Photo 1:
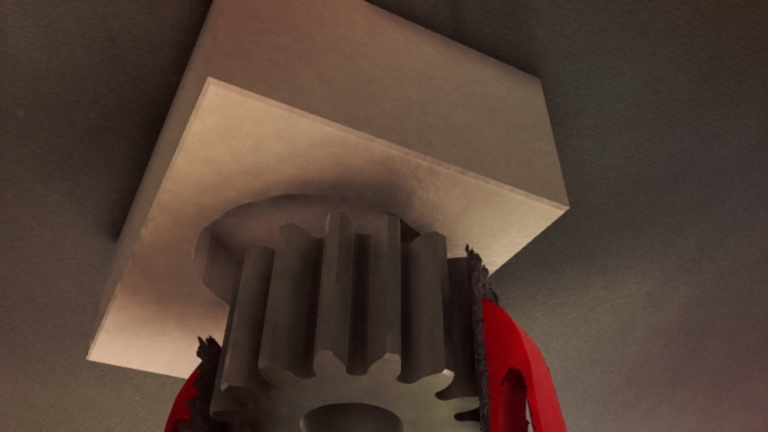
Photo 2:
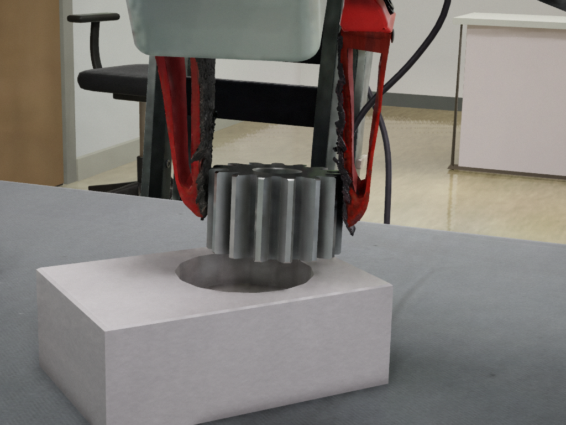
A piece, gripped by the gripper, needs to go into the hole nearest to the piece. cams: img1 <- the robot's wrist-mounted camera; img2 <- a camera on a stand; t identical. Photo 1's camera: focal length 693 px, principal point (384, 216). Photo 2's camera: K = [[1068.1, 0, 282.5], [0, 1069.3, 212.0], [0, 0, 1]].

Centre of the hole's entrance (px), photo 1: (314, 268)
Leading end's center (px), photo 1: (358, 292)
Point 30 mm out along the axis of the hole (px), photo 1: (305, 425)
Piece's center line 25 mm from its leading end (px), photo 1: (351, 426)
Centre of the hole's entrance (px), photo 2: (244, 271)
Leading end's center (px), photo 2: (273, 249)
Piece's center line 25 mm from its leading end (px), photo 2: (277, 170)
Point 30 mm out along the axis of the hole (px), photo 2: (246, 178)
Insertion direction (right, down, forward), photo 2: [-0.02, 0.97, 0.24]
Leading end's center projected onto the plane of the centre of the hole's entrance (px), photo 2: (273, 272)
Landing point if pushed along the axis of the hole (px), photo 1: (358, 256)
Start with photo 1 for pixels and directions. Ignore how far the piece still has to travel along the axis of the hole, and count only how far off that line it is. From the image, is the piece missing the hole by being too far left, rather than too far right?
No
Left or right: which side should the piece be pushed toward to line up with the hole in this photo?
left
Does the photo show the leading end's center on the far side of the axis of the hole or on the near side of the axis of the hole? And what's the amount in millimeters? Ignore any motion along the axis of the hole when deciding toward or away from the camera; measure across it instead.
Near side, 4.4 mm
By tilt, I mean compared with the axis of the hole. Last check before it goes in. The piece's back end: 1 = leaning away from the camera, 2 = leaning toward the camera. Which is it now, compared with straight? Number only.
2
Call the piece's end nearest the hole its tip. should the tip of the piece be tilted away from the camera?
no
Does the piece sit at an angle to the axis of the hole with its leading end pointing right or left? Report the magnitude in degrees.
Right, 2°
